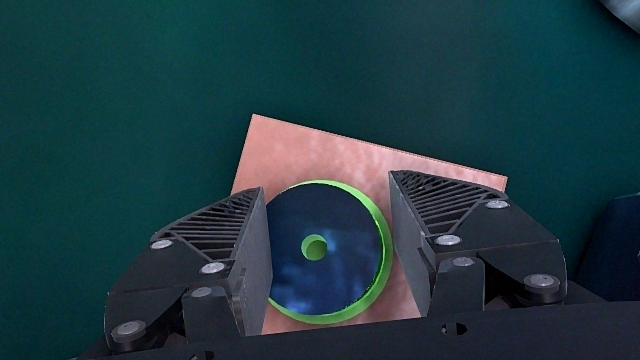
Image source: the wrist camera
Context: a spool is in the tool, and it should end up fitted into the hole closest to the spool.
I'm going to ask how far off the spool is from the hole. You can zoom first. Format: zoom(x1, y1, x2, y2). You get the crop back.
zoom(220, 120, 460, 360)
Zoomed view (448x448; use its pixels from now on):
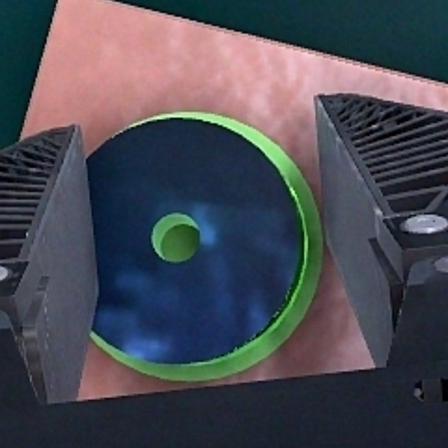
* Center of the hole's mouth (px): (188, 244)
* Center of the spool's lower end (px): (183, 246)
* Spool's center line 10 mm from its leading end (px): (178, 240)
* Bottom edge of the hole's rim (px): (188, 366)
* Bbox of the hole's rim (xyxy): [71, 127, 306, 364]
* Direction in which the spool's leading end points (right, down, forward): [0.08, 0.23, 0.97]
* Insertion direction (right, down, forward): [0.06, 0.10, 0.99]
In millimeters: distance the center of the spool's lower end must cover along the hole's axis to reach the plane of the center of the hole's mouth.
Unclear from nearly end-on: probably 2 to 23 mm. A side view would settle it.
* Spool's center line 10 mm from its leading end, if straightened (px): (179, 248)
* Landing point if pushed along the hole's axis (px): (184, 245)
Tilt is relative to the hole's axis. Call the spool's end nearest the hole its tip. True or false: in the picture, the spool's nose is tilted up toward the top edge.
False
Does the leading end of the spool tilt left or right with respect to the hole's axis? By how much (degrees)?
Right, 1 deg
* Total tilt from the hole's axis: 8 deg
